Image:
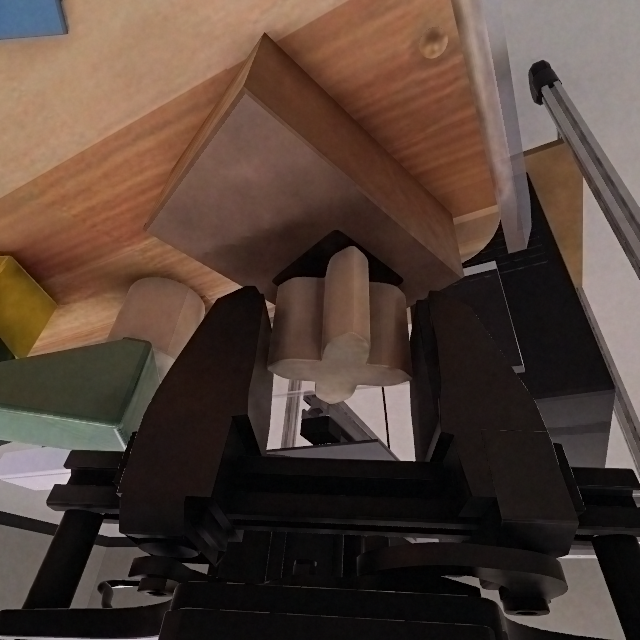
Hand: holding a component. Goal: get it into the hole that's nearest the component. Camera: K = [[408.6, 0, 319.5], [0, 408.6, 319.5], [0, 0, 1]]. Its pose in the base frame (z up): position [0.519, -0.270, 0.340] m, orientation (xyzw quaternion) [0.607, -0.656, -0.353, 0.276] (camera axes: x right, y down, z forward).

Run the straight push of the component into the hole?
Not yet. Twist the component 8.3° anticlockwise, as seen from its rear end. Shift the component 0.15 cm to the left and 0.15 cm nearer to the camera. Then slide it straight in.
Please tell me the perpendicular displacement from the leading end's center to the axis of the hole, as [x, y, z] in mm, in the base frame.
[1.7, 1.3, 0.0]
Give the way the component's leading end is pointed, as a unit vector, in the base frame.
[0.02, 0.01, -1.00]
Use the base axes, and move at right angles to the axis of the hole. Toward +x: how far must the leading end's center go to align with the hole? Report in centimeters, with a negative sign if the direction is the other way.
0.17
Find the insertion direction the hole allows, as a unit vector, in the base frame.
[0.00, 0.00, -1.00]
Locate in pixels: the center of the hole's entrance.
[336, 281]
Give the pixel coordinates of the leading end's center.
[341, 291]
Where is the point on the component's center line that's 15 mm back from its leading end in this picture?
[340, 339]
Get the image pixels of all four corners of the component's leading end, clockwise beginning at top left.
[275, 286], [353, 242], [407, 296], [333, 328]
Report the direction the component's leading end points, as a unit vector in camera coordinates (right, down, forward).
[0.05, -0.81, 0.58]
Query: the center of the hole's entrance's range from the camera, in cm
10.8 cm
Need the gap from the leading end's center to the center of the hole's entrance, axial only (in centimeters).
0.22
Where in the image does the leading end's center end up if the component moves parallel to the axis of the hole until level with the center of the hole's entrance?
[342, 285]
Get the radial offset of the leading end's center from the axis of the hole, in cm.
0.21
